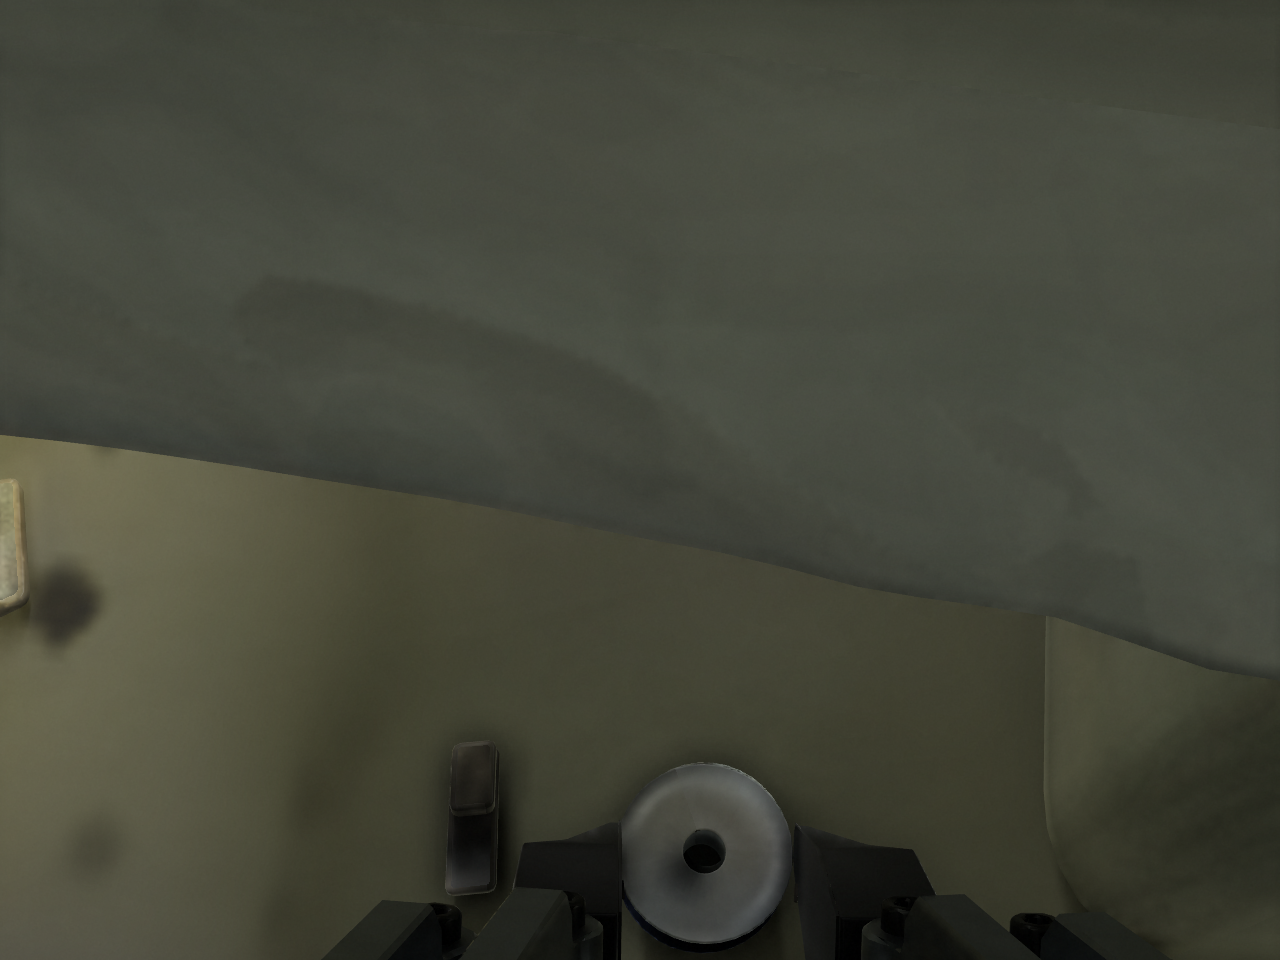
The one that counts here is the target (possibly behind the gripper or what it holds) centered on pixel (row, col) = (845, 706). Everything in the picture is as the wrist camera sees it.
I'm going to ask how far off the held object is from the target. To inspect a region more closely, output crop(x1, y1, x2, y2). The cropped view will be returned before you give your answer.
crop(560, 660, 860, 960)
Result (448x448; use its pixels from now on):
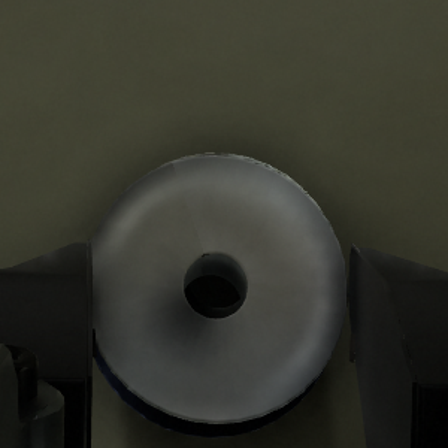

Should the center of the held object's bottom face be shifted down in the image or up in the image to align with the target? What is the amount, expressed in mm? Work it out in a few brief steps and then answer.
Lower end at [210, 306], target at [218, 276]
Gap along the axis ≈ 2.0 mm
Pushed straight on, it lands at [209, 309]
Its miss has a component of 33.1 px down in the image
Scale that way ≈ 9.99 px/mm
Offset = 33.1 / 9.99 = 3.3 mm
=> up, 3.3 mm

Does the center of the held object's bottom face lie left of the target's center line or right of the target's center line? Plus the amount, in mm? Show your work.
Lower end at [210, 306], target at [218, 276]
Gap along the axis ≈ 2.0 mm
Pushed straight on, it lands at [209, 309]
Its miss has a component of 10.0 px left
Scale that way ≈ 9.81 px/mm
Offset = 10.0 / 9.81 = 1.0 mm
=> left, 1.0 mm

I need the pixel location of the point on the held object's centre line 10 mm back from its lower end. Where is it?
[215, 287]

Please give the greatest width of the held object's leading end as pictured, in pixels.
259 px

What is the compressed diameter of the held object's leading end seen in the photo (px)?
251 px

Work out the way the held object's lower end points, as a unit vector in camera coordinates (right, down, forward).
[-0.01, 0.42, 0.91]

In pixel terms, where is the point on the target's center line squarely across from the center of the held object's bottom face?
[220, 273]

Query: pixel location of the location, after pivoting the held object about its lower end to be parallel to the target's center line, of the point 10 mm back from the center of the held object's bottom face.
[217, 290]
